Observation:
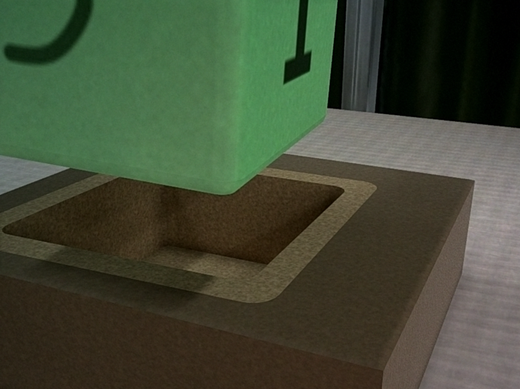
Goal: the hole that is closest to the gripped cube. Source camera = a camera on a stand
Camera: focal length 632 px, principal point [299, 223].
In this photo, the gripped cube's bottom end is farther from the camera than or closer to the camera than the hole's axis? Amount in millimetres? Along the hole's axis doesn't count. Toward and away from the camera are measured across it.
closer, 15.1 mm
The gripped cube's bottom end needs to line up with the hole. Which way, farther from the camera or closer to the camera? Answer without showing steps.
farther
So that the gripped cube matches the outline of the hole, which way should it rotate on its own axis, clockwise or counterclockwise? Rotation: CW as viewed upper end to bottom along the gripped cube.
clockwise
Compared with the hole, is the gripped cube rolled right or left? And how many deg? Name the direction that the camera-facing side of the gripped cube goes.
right, 4°
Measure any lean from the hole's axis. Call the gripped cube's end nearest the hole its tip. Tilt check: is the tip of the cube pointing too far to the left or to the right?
left
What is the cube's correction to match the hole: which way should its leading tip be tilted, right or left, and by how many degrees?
Right, 3 degrees
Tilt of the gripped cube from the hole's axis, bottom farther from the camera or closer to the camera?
farther
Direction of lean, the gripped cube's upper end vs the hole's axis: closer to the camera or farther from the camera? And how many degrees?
closer, 2°
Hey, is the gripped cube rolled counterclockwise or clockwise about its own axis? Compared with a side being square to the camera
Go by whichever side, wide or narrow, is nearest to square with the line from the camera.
clockwise
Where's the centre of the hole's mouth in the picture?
[190, 207]
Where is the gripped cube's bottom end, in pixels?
[161, 135]
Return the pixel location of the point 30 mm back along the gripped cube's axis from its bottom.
[160, 16]
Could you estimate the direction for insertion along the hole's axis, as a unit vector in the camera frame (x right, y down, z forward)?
[-0.03, 0.93, 0.38]
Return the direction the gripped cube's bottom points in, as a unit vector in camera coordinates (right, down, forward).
[-0.08, 0.91, 0.40]
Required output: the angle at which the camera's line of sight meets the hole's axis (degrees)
69°
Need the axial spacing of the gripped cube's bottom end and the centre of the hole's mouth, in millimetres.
26.4 mm
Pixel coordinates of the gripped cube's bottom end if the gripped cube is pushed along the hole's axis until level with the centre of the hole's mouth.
[166, 227]
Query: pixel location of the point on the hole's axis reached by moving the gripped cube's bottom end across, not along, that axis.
[187, 121]
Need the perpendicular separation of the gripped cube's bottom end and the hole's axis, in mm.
16.7 mm
